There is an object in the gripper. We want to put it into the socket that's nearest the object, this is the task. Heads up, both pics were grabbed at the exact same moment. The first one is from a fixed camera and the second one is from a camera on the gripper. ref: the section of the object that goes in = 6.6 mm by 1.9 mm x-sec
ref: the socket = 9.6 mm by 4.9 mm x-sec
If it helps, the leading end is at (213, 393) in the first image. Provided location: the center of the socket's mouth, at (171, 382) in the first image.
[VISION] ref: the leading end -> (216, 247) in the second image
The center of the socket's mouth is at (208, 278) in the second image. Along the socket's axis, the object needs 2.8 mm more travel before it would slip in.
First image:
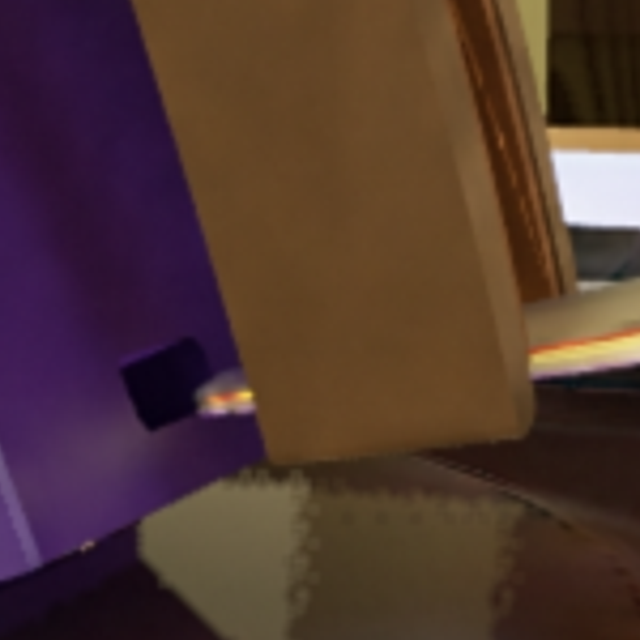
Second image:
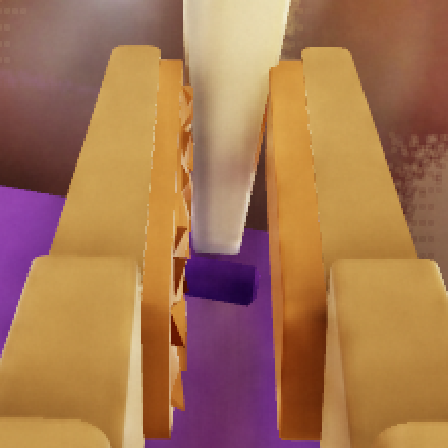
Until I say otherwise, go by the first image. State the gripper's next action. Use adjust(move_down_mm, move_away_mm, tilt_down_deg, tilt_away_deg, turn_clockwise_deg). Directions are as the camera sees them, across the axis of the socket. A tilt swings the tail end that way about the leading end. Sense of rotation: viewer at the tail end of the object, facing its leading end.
adjust(-1.6, 0.3, -12, -1, 9)

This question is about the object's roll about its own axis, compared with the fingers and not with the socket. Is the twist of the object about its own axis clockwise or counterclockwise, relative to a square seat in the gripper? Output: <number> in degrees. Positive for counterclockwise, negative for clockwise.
0.2

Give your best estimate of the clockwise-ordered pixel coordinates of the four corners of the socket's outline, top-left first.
(114, 359), (197, 334), (224, 402), (144, 435)

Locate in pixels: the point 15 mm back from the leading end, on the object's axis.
(438, 356)

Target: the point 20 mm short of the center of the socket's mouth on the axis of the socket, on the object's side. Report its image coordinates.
(444, 262)

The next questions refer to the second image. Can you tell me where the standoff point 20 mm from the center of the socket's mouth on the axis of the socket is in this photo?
(219, 137)

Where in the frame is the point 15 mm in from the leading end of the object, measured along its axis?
(226, 119)

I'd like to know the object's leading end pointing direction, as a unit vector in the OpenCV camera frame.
[-0.06, 0.87, 0.48]

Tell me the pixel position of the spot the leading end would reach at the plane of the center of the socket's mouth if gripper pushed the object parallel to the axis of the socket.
(214, 265)

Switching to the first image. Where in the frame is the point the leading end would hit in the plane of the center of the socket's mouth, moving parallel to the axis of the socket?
(178, 407)
